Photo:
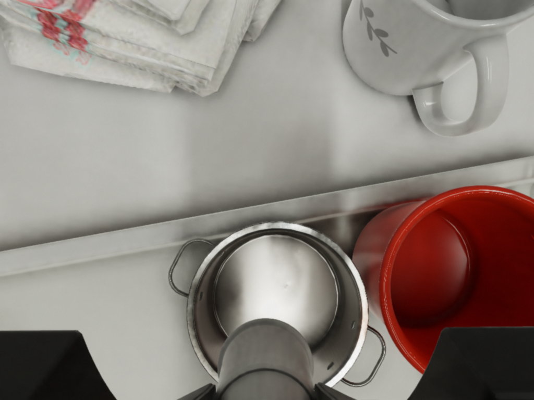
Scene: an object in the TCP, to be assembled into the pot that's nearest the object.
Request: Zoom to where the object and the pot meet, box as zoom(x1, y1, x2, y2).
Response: zoom(110, 90, 420, 400)
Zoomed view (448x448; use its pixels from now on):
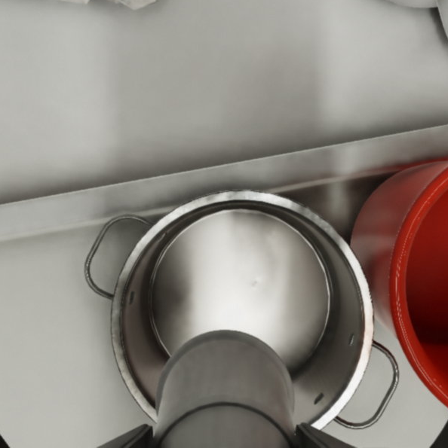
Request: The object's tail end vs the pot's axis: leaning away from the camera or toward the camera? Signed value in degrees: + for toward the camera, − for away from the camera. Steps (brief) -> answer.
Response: Leading end at x=225, y=398
30 mm back along its center line: x=224, y=439
If it were straight, that would be at x=224, y=440
The difference has a component of 1.0 px toward the camera
At about 3.62 px/mm, that's 1.0 / 3.62 = 0.3 mm
Its tail end leans asin(0.3 / 30) = 1° that way, so its leading end points away from the camera
Answer: 1
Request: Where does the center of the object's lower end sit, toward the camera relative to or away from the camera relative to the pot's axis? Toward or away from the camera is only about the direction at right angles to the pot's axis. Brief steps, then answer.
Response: Leading end at x=225, y=398, pot at x=242, y=322
Gap along the axis ≈ 19.7 mm
Pushed straight in, it lands at x=225, y=377
Its miss has a component of 54.4 px away from the camera
Scale that way ≈ 2.71 px/mm
Offset = 54.4 / 2.71 = 20.1 mm
Answer: Away
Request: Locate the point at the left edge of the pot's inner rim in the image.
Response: x=120, y=326
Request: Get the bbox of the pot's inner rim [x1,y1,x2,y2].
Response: [121, 201, 363, 444]
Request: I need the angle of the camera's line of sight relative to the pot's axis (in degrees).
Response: 14
